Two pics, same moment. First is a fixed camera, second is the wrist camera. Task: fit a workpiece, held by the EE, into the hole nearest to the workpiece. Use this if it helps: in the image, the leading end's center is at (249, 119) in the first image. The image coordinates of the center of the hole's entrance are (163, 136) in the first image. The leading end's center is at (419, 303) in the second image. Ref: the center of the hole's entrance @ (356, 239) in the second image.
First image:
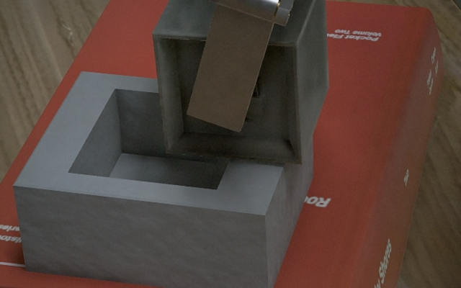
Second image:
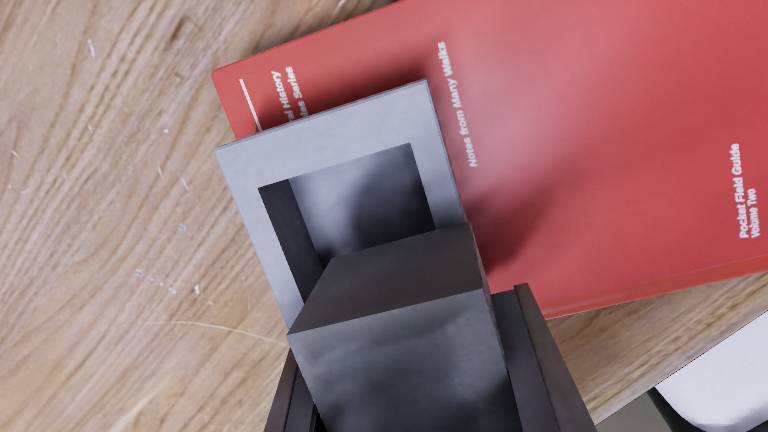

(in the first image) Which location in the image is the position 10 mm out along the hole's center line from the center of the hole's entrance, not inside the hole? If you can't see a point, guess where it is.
(161, 115)
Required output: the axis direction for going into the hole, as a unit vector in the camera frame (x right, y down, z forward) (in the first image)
[0.05, 0.82, 0.57]
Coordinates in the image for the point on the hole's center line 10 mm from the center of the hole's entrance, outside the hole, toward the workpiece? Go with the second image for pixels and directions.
(352, 249)
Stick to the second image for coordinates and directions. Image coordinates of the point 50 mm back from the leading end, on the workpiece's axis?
(411, 388)
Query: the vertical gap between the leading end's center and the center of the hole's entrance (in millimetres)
1.7 mm
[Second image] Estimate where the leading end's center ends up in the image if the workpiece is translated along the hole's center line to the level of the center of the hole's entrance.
(419, 301)
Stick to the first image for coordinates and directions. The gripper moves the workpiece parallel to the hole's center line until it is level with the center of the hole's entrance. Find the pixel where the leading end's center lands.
(249, 122)
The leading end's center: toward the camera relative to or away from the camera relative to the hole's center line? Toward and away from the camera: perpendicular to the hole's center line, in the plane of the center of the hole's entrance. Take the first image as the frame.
Away
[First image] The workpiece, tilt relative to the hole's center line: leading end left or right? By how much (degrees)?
Right, 1°
